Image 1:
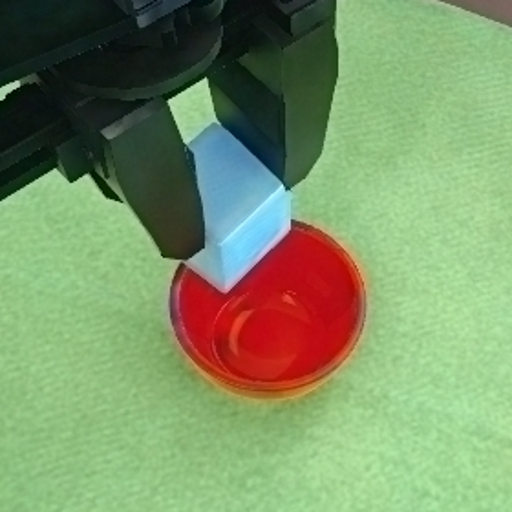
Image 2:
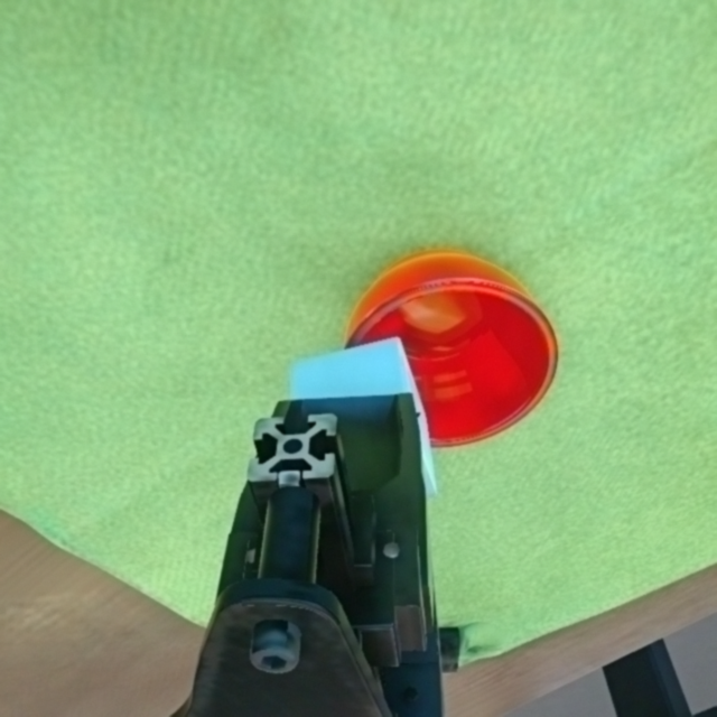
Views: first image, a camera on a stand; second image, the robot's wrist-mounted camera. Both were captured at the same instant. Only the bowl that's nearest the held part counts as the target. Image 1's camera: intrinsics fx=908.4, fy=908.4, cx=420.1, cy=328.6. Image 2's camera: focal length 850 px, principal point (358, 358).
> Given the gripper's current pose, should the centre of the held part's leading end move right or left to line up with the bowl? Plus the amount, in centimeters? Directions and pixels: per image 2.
1.9 cm right
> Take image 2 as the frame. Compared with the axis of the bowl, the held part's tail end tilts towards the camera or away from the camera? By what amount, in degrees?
1° away
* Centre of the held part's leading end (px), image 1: (222, 235)
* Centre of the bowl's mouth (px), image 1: (269, 299)
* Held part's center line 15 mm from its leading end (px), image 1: (218, 201)
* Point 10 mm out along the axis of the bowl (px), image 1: (270, 280)
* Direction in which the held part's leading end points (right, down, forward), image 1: [-0.14, 0.42, 0.90]
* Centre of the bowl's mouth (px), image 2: (449, 372)
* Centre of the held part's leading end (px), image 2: (360, 388)
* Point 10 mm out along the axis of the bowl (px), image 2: (456, 404)
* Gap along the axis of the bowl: 0.3 cm
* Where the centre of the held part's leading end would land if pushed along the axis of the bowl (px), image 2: (359, 378)
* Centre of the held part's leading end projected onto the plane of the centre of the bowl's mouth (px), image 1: (223, 241)
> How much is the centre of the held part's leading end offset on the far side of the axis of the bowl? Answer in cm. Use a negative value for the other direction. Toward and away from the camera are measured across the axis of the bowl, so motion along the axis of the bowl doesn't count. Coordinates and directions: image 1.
1.6
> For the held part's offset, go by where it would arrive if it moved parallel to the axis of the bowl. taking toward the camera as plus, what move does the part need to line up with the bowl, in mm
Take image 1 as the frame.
+16 mm
